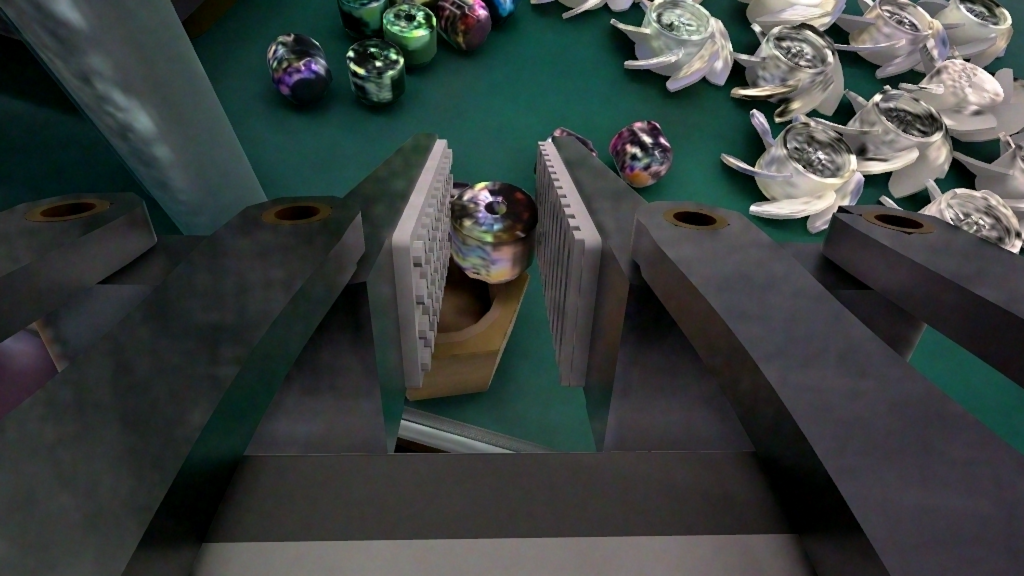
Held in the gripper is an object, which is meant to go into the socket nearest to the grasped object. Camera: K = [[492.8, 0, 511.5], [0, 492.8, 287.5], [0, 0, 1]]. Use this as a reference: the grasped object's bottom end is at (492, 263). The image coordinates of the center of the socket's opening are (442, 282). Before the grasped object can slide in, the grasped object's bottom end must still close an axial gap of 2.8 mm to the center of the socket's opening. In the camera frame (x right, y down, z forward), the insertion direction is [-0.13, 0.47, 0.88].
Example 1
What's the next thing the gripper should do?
Tilt the object's back end 4° to the right and 12° nearer to the camera, pivoting on its leading end. Move the object 10.8 mm to the left and 4.9 mm nearer to the camera. Then slide it straight in.
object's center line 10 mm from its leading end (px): (494, 231)
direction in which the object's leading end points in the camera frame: [-0.06, 0.65, 0.76]
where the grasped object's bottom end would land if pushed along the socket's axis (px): (491, 269)
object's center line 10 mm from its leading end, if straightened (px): (497, 239)
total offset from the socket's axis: 11.9 mm
